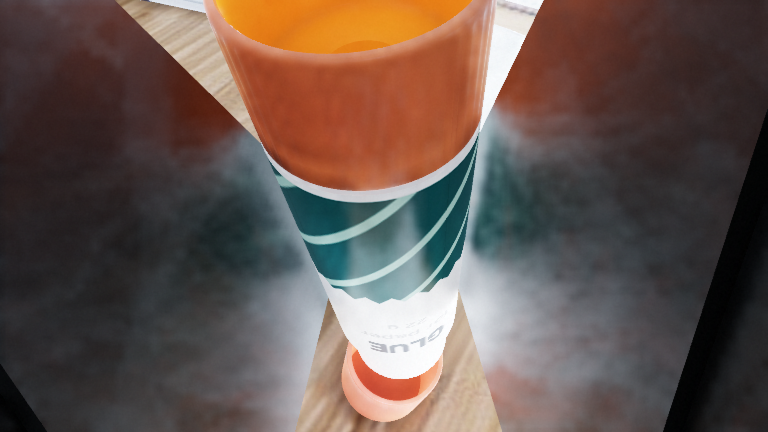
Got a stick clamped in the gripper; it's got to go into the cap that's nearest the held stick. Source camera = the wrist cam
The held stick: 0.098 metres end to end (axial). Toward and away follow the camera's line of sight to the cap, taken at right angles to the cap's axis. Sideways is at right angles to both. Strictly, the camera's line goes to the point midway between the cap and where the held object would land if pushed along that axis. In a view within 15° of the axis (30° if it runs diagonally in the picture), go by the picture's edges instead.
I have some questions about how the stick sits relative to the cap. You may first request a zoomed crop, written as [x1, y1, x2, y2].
[230, 82, 580, 432]
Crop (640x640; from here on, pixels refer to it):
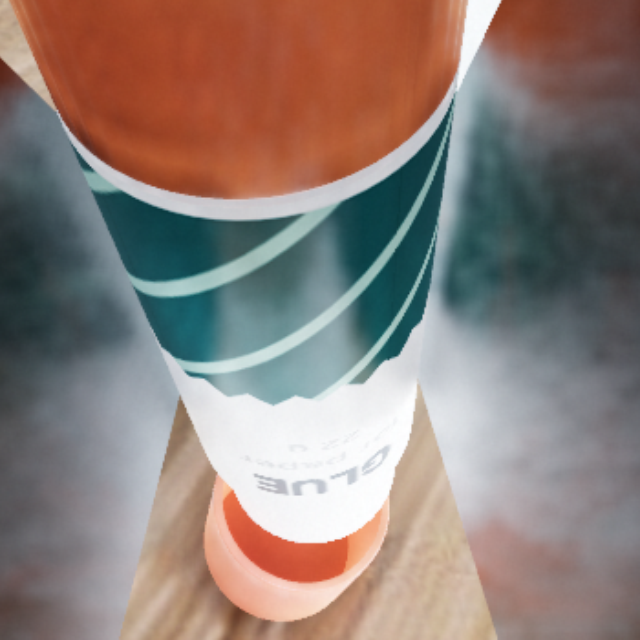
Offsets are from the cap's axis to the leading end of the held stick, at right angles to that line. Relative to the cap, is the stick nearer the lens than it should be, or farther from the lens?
Farther
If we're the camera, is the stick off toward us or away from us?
away from us
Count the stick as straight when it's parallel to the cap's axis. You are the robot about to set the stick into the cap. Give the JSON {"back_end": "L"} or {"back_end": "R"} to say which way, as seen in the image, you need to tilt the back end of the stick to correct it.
{"back_end": "R"}
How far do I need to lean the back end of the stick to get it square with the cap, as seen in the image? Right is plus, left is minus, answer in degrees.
11°
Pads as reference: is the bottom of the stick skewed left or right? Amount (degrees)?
0°
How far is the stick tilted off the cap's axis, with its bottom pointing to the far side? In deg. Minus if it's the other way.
6
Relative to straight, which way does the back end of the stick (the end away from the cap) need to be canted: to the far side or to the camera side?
Far side
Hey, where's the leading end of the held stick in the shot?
[311, 458]
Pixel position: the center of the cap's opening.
[302, 498]
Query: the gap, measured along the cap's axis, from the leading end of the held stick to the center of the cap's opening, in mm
10.0
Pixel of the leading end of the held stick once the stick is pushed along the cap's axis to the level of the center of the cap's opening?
[300, 480]
